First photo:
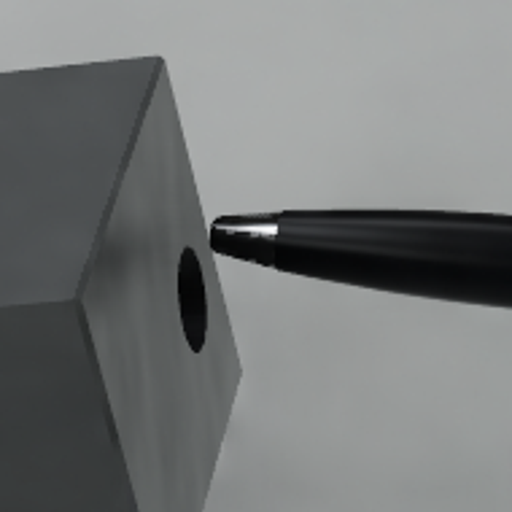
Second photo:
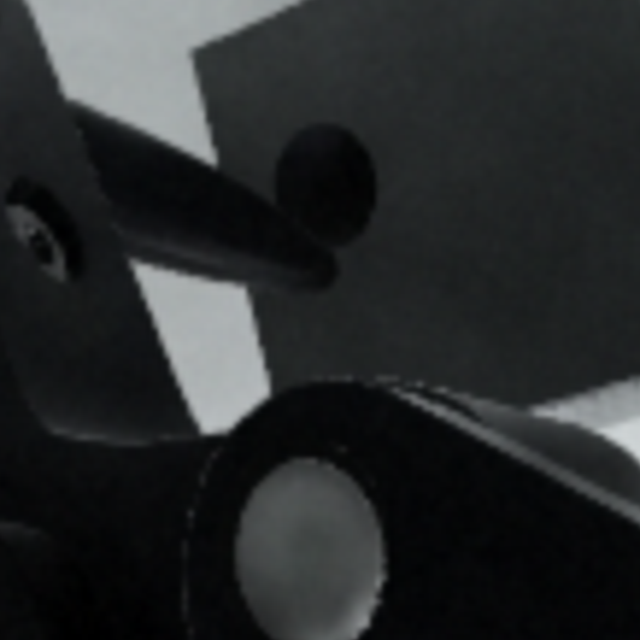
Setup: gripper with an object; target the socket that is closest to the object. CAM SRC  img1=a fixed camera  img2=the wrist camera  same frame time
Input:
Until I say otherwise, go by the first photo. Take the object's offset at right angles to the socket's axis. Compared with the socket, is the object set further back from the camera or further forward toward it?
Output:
Further forward
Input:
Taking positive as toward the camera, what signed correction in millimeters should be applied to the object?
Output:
-3.5 mm
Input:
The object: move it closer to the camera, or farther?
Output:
Farther
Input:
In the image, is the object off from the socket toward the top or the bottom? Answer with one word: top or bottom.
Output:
top
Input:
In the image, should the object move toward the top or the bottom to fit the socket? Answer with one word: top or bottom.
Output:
bottom
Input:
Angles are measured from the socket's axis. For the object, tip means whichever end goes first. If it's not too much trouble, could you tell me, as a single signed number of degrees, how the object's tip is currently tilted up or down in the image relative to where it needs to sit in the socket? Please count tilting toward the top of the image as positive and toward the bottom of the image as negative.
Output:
+11°
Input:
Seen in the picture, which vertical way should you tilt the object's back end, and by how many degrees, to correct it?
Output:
Up, 11°
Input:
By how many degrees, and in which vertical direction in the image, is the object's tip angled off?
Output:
11° up
